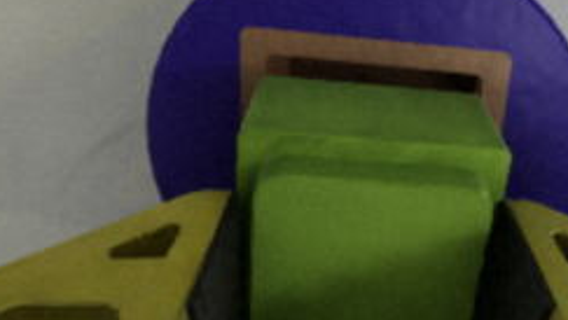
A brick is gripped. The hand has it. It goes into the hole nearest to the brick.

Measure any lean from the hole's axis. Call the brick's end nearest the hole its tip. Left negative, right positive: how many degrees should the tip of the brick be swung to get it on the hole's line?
9°
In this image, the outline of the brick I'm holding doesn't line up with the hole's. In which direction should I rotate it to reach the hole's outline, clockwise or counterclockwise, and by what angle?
Counterclockwise, 3°.
